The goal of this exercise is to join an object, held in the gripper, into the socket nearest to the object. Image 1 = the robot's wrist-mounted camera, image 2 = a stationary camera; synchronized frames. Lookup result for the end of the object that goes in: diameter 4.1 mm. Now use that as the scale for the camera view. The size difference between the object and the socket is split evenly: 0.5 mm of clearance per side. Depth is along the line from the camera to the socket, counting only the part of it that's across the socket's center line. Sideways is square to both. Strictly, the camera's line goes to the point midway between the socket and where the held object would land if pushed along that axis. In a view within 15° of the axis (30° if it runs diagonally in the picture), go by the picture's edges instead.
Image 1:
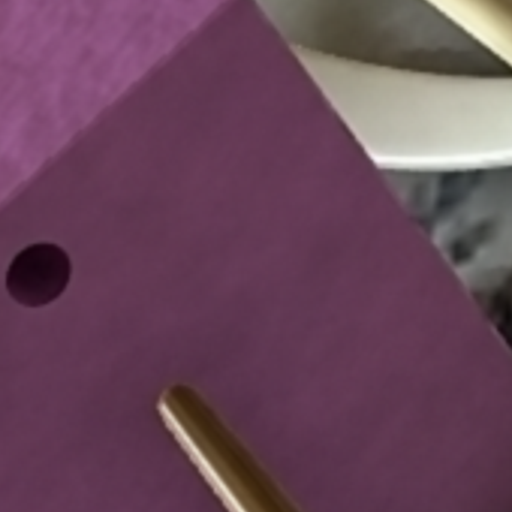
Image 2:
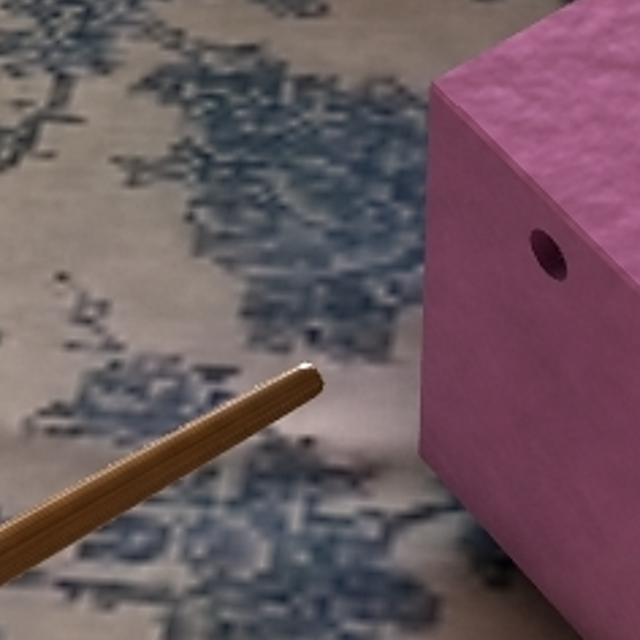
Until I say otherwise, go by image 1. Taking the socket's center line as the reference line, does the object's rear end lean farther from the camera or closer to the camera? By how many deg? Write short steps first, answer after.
If it were straight, the object would be seen about 39° from end-on
It's seen about 45° from end-on
Its rear end leans 45 - 39 = 6° farther from the camera, so its leading end points closer to the camera
So: farther, 6°
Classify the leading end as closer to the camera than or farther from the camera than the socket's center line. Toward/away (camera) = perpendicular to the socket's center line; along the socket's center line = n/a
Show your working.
Image 1: leading end at (174, 396), socket at (38, 274)
Image 2: leading end at (317, 375), socket at (548, 255)
Let g be the gap along the axis, d the offset away from image 1's camera, and s the offset downward in image 1
s ≈ -0.4 mm
In image 1 it looks 12.0 mm out along the axis: 0.58 g + 0.81 d = 12.0
In image 2 it looks 21.4 mm out along the axis: 0.91 g + 0.35 d + 0.23 s = 21.4
Solving: g = 24.7 mm, d = -2.9 mm
So: closer
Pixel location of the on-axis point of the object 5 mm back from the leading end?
(207, 438)
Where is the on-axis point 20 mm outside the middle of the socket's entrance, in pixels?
(162, 394)
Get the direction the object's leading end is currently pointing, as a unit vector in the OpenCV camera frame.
[-0.54, -0.61, 0.58]
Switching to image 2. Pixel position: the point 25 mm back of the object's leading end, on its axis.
(54, 525)
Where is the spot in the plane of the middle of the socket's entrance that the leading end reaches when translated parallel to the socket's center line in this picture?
(552, 235)
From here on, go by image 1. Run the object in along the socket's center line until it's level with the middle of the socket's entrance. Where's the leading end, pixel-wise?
(18, 246)
